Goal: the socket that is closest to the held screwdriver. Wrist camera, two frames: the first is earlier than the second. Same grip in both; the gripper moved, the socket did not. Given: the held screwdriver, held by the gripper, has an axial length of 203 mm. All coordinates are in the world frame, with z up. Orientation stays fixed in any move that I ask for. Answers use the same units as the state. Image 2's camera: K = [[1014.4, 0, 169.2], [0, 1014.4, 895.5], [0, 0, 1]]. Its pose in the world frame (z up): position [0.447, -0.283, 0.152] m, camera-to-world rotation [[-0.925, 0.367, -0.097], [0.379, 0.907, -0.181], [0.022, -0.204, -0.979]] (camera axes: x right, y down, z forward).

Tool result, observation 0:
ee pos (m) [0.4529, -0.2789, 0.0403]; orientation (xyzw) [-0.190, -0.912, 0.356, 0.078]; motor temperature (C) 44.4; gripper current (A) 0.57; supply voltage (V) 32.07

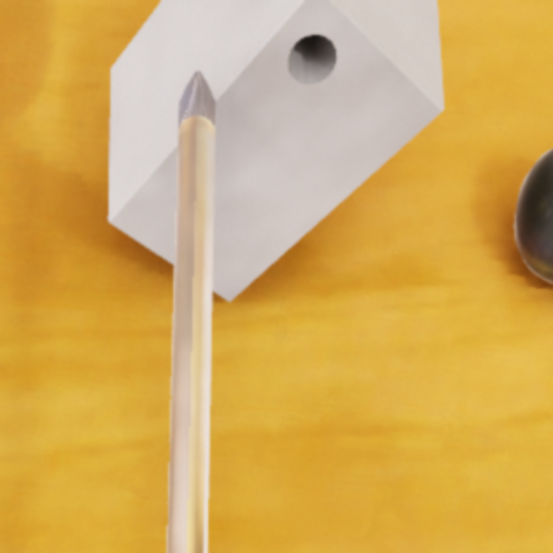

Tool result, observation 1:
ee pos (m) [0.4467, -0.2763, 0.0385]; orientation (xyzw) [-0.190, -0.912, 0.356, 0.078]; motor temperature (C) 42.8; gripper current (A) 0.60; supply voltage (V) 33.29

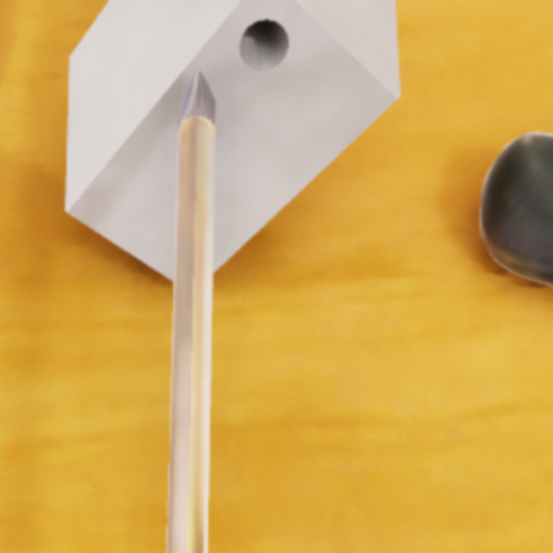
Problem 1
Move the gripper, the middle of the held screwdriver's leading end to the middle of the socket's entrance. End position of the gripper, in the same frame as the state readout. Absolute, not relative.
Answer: [0.4377, -0.2752, 0.0402]

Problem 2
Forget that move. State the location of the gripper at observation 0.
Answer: [0.4529, -0.2789, 0.0403]
